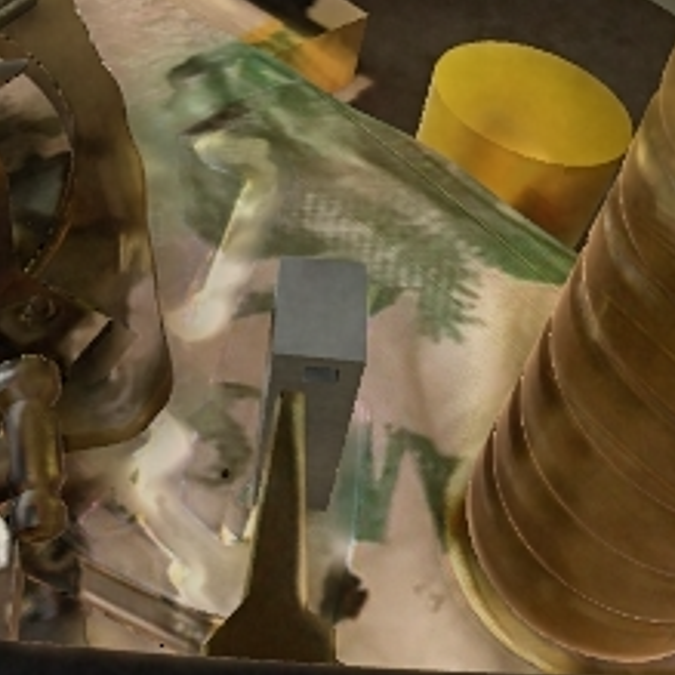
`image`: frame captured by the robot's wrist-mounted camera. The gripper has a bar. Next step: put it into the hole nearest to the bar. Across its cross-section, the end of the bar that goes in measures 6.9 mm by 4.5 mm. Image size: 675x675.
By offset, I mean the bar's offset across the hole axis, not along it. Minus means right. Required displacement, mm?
-7 mm
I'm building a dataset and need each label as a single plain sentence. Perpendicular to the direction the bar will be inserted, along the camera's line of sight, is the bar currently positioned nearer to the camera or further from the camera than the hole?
It is positioned nearer to the camera.
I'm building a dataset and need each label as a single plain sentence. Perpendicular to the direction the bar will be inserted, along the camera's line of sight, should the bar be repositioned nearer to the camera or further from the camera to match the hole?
It should be repositioned further from the camera.
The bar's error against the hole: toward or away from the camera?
Toward
